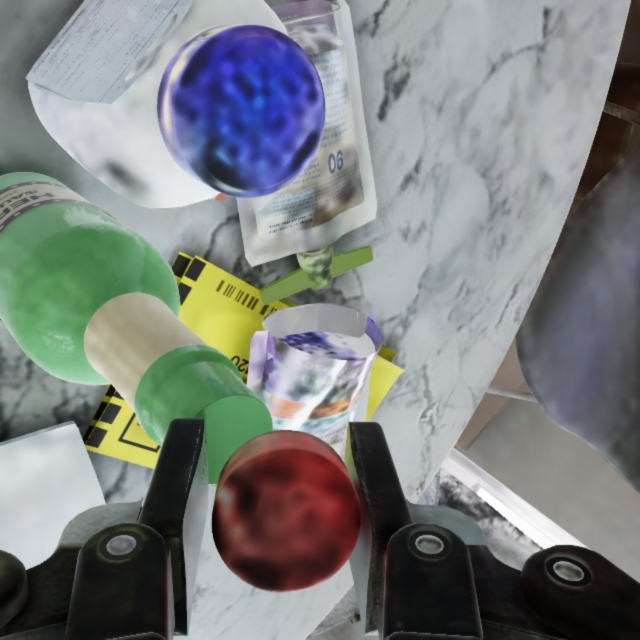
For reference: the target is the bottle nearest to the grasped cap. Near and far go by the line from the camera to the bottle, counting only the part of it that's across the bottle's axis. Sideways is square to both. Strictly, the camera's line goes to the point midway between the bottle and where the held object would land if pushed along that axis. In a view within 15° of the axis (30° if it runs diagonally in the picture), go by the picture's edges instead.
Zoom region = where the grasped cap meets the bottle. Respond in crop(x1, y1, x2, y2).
crop(160, 300, 440, 580)
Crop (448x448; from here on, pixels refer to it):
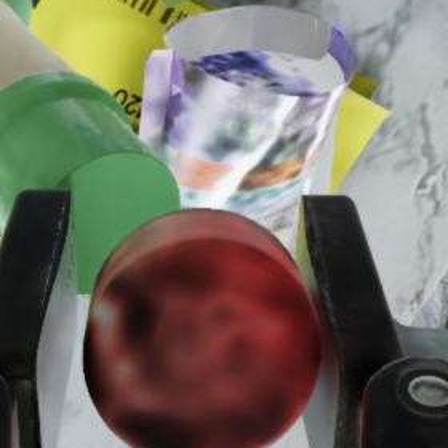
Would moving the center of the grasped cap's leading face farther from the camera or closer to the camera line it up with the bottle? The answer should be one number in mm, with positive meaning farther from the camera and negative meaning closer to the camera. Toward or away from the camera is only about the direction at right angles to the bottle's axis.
+3
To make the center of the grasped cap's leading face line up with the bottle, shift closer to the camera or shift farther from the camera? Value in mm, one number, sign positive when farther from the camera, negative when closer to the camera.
+3
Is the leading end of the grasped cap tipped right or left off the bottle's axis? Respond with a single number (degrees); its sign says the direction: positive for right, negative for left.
+11
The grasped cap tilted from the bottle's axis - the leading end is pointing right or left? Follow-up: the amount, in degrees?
right, 11°
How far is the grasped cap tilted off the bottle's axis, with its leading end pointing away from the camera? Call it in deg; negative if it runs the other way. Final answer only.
+28
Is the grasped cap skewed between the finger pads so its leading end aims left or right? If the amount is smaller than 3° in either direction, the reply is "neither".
neither
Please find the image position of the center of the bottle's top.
(110, 225)
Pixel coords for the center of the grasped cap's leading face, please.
(199, 313)
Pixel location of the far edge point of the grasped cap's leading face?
(257, 398)
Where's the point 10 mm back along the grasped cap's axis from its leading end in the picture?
(204, 349)
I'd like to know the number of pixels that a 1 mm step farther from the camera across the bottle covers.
5.9
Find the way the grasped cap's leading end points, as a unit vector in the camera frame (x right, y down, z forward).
[-0.11, -0.12, 0.99]
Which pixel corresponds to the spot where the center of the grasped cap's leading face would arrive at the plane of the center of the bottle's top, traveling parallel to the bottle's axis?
(105, 206)
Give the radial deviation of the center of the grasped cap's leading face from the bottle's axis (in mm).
3 mm
